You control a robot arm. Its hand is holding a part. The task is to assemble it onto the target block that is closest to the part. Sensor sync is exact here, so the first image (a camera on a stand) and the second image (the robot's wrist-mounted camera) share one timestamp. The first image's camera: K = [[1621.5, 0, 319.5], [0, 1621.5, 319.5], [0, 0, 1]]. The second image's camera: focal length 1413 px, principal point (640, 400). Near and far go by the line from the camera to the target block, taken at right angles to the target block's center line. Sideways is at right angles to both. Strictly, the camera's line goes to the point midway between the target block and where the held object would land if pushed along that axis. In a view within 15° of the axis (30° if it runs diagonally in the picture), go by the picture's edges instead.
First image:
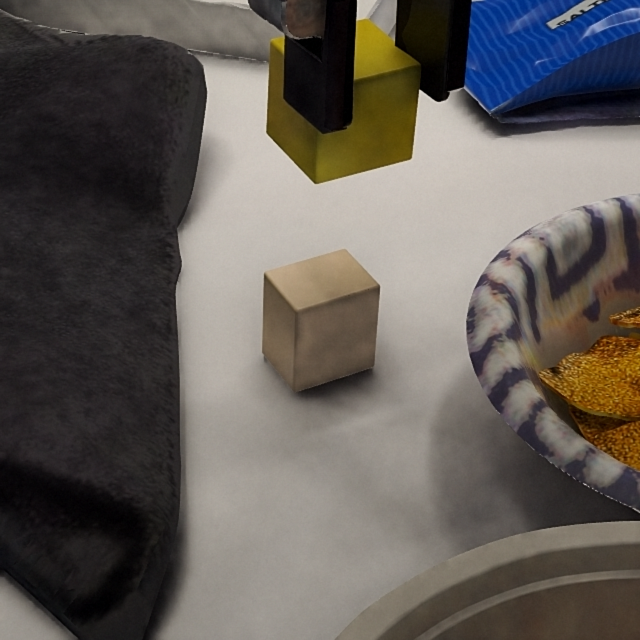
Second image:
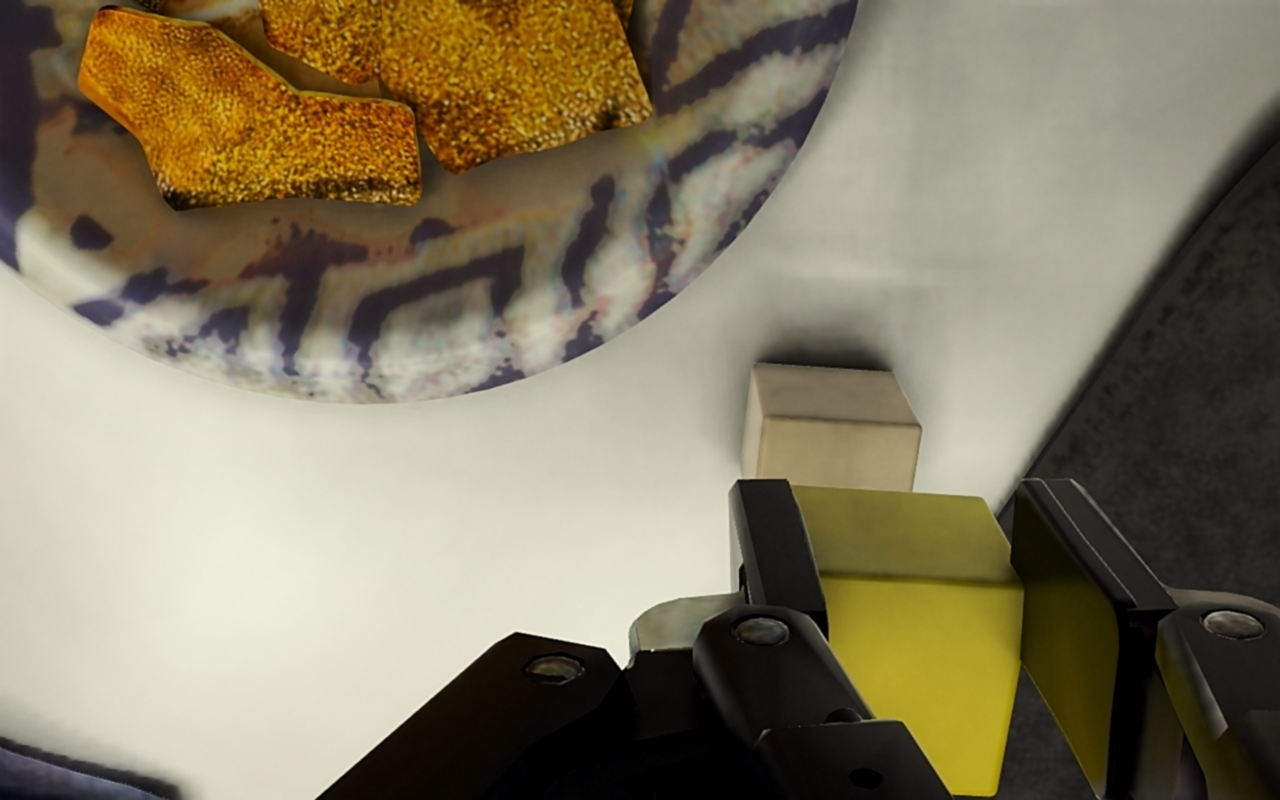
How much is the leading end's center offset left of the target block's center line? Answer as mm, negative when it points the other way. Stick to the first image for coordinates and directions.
-3.9
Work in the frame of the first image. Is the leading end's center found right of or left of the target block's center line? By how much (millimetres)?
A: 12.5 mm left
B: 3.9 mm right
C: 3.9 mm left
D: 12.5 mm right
B
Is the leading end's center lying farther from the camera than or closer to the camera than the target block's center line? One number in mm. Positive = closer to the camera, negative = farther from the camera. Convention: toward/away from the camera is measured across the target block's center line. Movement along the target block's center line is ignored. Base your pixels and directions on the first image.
0.3
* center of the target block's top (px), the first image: (321, 277)
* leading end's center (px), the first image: (338, 147)
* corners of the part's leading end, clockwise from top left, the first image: (264, 134), (360, 110), (414, 160), (314, 186)
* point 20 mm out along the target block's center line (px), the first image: (322, 218)
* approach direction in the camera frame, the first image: [-0.01, 0.81, 0.59]
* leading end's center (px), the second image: (863, 585)
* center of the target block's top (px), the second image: (835, 481)
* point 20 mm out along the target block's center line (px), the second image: (856, 531)
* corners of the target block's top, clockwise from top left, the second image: (762, 414), (925, 425), (906, 545), (748, 535)
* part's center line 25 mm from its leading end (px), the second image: (898, 674)
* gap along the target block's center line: 42.8 mm
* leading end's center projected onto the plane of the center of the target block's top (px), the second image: (817, 468)
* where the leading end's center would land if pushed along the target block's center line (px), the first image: (335, 278)
